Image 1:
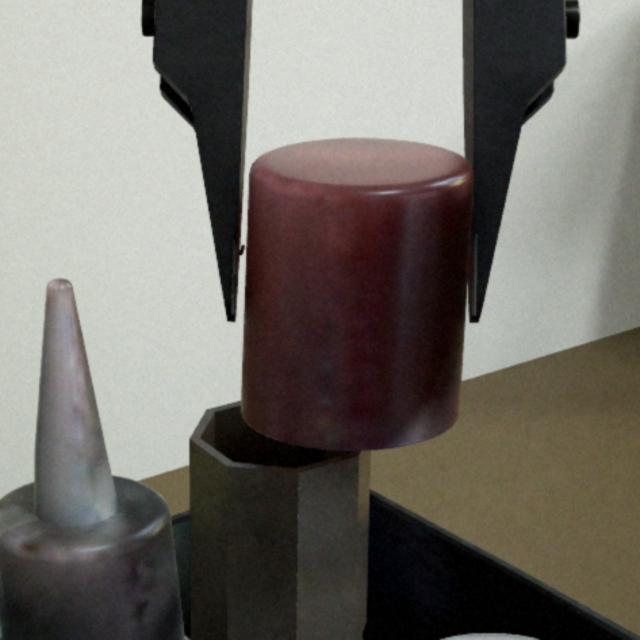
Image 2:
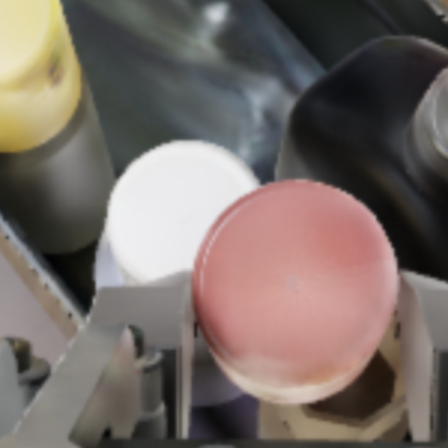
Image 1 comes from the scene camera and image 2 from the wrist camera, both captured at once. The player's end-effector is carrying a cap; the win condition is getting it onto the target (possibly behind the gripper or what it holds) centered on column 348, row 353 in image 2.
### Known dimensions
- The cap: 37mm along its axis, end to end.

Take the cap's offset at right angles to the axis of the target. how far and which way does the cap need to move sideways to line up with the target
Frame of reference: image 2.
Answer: 9.8 mm right

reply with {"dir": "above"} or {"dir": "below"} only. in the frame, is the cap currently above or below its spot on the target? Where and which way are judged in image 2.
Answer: {"dir": "above"}

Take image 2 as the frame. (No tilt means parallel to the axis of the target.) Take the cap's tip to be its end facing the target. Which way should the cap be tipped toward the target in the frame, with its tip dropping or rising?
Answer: dropping
